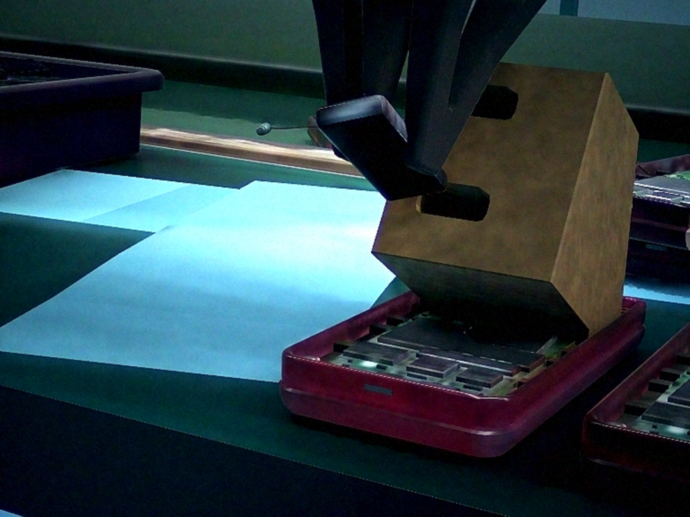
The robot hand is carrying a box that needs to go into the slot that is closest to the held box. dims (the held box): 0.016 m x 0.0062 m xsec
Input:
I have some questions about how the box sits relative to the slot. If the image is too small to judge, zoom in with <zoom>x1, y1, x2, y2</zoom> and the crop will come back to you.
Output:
<zoom>270, 40, 510, 280</zoom>
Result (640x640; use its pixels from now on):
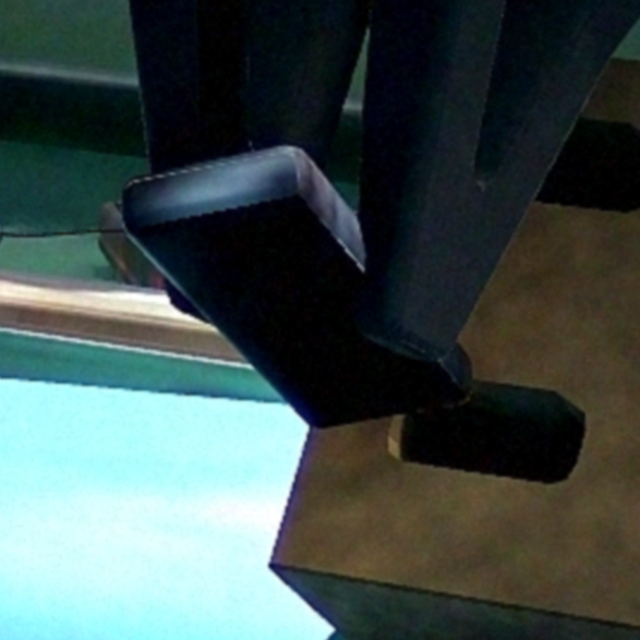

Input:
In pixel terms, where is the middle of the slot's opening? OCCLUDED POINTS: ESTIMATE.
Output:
(487, 427)

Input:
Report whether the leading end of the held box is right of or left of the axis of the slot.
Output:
left

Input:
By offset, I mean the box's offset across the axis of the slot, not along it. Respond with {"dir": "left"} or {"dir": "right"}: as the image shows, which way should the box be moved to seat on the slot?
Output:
{"dir": "right"}

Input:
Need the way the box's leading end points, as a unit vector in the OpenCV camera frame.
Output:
[0.37, 0.32, 0.87]

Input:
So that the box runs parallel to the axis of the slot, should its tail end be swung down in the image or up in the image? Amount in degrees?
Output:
up, 1 degree

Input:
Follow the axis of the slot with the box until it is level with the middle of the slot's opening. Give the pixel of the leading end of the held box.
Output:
(407, 411)

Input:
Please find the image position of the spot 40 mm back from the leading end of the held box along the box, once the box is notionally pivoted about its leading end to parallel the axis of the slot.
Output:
(227, 211)

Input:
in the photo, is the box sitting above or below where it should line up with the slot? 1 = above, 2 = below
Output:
1

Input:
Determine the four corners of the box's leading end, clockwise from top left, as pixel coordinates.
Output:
(308, 383), (475, 351), (478, 407), (311, 437)

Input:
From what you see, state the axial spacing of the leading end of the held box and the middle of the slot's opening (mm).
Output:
4 mm

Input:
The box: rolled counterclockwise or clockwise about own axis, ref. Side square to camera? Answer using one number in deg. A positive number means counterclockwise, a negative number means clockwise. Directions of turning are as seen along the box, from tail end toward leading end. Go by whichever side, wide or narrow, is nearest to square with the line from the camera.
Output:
-35

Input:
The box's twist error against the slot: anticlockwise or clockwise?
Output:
The twist error is anticlockwise.

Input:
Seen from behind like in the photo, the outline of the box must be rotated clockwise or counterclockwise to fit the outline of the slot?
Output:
clockwise

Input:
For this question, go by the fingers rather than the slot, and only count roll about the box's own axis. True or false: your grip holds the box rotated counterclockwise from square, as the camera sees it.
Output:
True

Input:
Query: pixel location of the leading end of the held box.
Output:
(392, 395)
